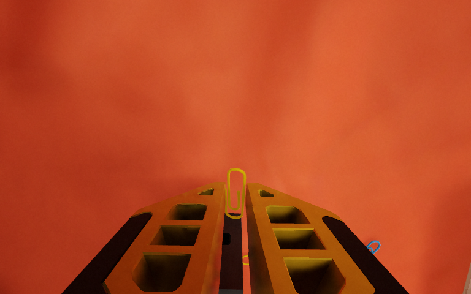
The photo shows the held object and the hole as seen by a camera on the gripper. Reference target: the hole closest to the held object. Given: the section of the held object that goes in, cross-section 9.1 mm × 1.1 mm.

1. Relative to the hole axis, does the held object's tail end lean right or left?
left
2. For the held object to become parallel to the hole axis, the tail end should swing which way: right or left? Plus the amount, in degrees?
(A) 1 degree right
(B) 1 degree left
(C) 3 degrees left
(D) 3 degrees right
D
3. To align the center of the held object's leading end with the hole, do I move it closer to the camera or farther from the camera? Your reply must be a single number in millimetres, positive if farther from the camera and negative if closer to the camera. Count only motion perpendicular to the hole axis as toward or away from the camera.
-2.6
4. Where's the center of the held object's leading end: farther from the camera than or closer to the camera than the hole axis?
farther
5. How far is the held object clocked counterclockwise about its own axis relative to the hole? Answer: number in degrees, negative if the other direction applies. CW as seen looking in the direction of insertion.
-10
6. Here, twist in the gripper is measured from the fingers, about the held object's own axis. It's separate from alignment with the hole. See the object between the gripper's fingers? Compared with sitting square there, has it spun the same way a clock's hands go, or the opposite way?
It has spun the same way as a clock's hands, by 10°.
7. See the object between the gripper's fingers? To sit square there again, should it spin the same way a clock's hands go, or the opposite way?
It should spin the opposite way to a clock's hands, by 10°.
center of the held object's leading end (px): (234, 218)
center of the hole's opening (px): (217, 238)
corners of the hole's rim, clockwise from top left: (204, 232), (231, 233), (230, 244), (202, 244)
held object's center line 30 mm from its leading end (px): (234, 176)
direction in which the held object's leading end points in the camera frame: [-0.01, 0.76, 0.65]
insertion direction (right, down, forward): [-0.06, 0.77, 0.64]
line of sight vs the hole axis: 28 degrees
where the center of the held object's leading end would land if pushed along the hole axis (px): (232, 234)
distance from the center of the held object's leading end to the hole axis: 8.2 mm
